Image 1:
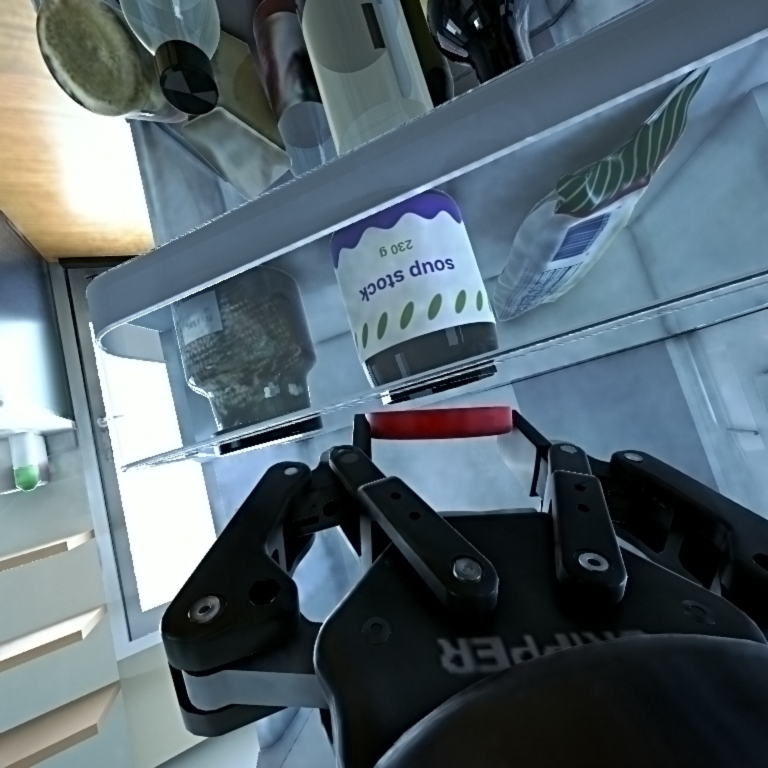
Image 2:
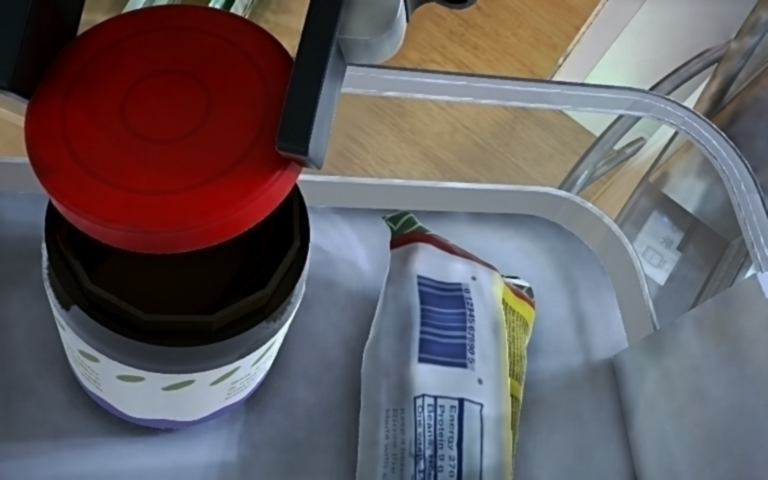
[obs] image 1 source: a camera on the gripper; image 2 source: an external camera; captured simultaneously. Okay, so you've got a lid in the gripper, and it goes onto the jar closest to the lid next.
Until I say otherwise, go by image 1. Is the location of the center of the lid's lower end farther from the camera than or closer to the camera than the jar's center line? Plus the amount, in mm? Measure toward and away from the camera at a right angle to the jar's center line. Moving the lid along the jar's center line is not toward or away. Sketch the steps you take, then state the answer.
Image 1: leading end at [436, 409], jar at [439, 389]
Image 2: leading end at [176, 133], jar at [183, 210]
Let g be the gap along the axis, d the offset away from image 1's camera, and s the offset to the right in image 1
s ≈ -4.1 mm
In image 1 it looks 8.0 mm out along the axis: 1.0 g + 0.05 d = 8.0
In image 2 it looks 18.3 mm out along the axis: 0.46 g - 0.88 d - 0.11 s = 18.3
Solving: g = 8.8 mm, d = -15.7 mm
Answer: Closer, 15.7 mm
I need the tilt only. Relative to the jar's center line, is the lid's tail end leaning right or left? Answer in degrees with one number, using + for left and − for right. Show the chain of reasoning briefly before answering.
Leading end at [436, 409]
10 mm back along its center line: [437, 431]
If it were straight, that would be at [442, 431]
The difference has a component of 4.7 px left
At about 2.25 px/mm, that's 4.7 / 2.25 = 2.1 mm
Its tail end leans asin(2.1 / 10) = 12° that way, so its leading end points right
Answer: 12
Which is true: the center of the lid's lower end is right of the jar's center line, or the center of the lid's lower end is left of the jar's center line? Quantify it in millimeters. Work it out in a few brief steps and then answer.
Leading end at [436, 409], jar at [439, 389]
Gap along the axis ≈ 8.9 mm
Pushed straight on, it lands at [430, 390]
Its miss has a component of 8.9 px left
Scale that way ≈ 2.13 px/mm
Offset = 8.9 / 2.13 = 4.2 mm
Answer: Left, 4.2 mm
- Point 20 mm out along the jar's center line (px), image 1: [450, 429]
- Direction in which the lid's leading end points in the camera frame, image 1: [-0.05, -1.00, 0.08]
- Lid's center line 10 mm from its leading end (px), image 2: [167, 108]
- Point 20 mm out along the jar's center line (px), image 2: [184, 168]
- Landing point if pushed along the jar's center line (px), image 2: [176, 153]
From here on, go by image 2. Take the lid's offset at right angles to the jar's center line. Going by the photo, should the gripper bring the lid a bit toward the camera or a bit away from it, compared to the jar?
A bit toward the camera, 16.0 mm.
